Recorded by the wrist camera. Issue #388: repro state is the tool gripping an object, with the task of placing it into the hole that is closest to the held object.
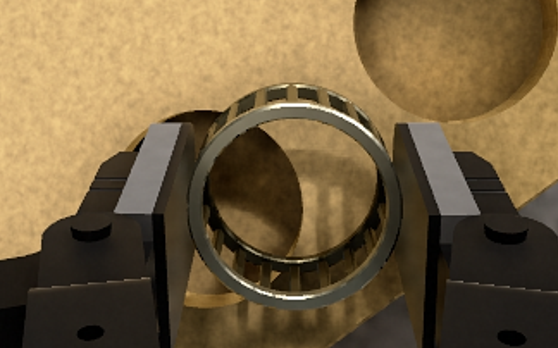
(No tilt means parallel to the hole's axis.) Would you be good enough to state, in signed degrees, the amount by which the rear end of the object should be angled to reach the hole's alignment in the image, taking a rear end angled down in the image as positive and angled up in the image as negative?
-11°
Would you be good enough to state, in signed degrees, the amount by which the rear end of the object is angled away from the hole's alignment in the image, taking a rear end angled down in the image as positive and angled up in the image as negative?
+11°
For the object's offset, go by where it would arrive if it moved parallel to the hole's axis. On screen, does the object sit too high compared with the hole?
Yes
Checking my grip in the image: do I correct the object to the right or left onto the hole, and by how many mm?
Left, 16 mm
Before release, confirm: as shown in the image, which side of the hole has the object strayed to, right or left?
Right
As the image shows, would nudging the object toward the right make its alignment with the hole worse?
Yes
